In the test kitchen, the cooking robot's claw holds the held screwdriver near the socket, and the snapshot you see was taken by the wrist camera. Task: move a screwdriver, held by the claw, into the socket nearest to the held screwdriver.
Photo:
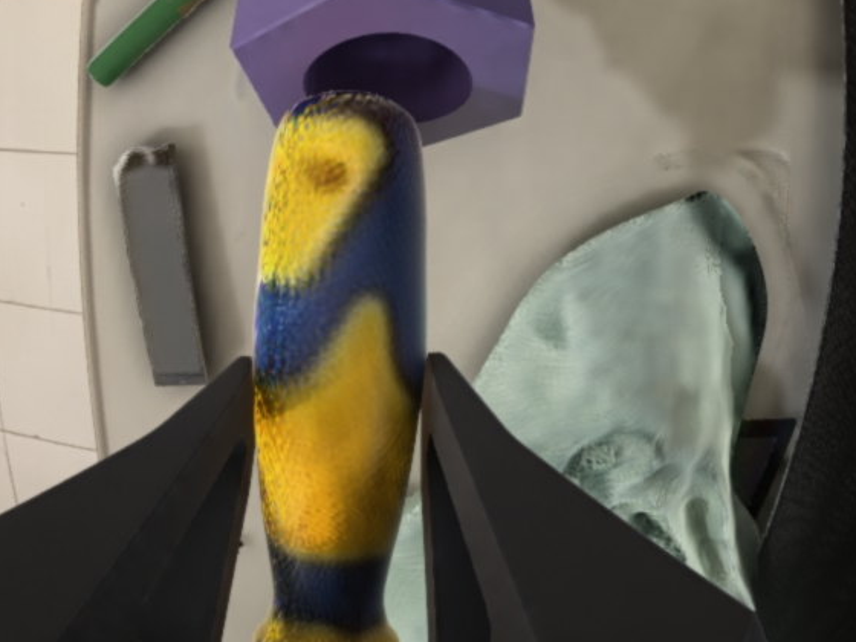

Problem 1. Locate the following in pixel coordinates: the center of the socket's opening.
[388, 85]
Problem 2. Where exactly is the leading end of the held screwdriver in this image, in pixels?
[349, 107]
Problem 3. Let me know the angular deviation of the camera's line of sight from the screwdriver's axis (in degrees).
67
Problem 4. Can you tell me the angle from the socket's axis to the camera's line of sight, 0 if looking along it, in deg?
58
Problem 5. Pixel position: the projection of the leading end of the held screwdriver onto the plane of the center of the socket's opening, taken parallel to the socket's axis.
[349, 95]
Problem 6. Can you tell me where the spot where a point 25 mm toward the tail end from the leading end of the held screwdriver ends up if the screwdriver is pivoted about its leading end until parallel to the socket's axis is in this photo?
[344, 229]
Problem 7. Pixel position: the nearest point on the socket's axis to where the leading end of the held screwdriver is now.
[388, 97]
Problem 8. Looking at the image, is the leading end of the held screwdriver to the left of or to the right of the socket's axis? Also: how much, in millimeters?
7 mm left
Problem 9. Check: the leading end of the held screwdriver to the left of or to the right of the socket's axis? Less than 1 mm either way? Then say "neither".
left
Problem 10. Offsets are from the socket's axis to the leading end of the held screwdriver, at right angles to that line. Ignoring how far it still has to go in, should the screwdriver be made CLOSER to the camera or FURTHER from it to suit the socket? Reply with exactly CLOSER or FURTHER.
CLOSER
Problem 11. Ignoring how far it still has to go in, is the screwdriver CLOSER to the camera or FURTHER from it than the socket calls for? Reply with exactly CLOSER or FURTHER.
FURTHER
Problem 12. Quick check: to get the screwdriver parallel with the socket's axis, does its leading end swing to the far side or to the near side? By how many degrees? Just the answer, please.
7° to the far side
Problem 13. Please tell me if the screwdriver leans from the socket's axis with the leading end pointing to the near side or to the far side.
near side
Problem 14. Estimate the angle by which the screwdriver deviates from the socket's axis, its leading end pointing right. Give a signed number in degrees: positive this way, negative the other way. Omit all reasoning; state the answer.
0
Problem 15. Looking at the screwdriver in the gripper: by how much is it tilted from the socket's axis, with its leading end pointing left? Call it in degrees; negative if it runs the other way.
0
